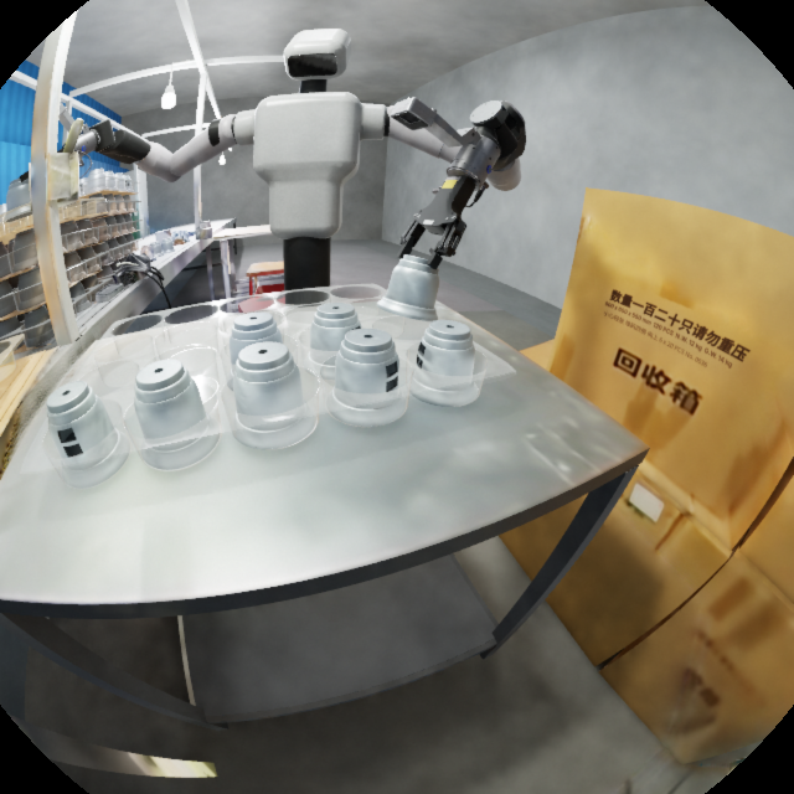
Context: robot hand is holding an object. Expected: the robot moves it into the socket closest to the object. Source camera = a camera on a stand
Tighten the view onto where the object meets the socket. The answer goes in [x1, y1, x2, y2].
[330, 230, 470, 370]
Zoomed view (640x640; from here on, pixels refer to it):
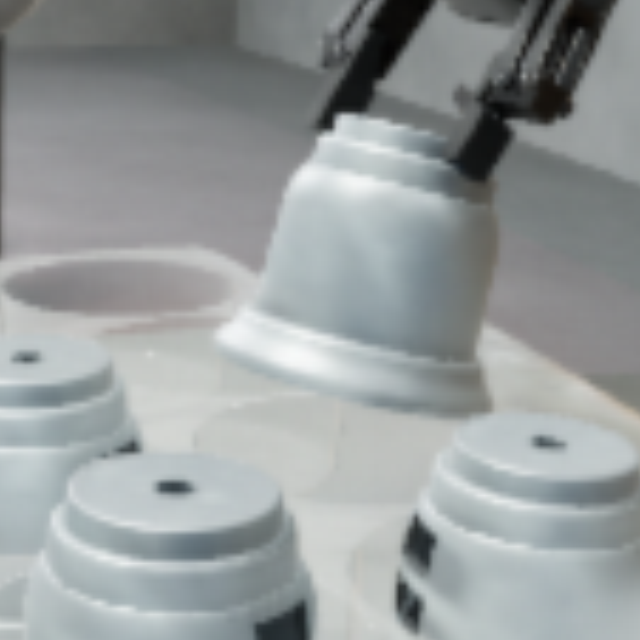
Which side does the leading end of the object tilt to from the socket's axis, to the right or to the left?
left
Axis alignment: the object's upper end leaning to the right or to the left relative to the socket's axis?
right
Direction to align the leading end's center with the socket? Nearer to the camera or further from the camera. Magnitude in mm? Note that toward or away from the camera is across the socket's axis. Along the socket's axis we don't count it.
Hard to tell from this view: probably between 21.0 mm nearer and 1.0 mm further. A closer look or another angle would help.
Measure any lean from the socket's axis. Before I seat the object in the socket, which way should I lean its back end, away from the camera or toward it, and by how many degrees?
Toward the camera, by 9 degrees.
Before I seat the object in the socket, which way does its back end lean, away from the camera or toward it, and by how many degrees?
Away from the camera, by 9 degrees.
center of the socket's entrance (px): (351, 444)
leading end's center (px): (352, 379)
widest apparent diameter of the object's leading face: 288 px
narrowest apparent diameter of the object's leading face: 41 px
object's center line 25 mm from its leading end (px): (371, 304)
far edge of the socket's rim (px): (354, 395)
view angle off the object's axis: 82°
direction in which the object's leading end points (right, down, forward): [-0.23, 0.90, 0.38]
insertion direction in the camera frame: [-0.06, 0.85, 0.52]
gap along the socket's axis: 19.2 mm
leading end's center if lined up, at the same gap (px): (355, 387)
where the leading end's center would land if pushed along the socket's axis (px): (347, 435)
